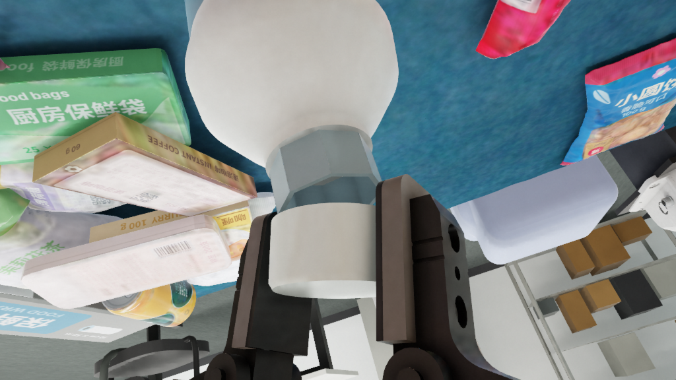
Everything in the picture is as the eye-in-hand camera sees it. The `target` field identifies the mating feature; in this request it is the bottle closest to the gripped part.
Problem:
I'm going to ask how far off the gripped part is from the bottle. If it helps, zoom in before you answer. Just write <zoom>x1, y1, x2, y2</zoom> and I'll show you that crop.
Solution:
<zoom>220, 120, 450, 350</zoom>
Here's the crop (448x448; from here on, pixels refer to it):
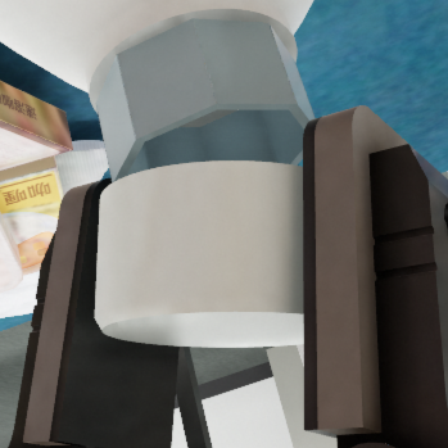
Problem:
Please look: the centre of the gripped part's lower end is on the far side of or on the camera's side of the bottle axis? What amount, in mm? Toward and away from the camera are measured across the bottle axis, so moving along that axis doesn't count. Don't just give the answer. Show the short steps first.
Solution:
Leading end at [230, 203], bottle at [218, 160]
Gap along the axis ≈ 6.7 mm
Pushed straight on, it lands at [219, 162]
Its miss has a component of 2.5 px away from the camera
Scale that way ≈ 3.17 px/mm
Offset = 2.5 / 3.17 = 0.8 mm
Answer: 0.8 mm to the far side
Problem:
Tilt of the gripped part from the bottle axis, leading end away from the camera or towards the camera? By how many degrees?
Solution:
7° towards
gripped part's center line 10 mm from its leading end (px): [231, 275]
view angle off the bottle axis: 63°
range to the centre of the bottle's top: 11.3 cm
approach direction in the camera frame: [-0.25, -0.84, 0.48]
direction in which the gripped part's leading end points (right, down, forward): [-0.01, -0.93, 0.36]
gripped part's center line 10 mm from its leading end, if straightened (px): [249, 270]
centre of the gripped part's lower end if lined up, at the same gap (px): [230, 201]
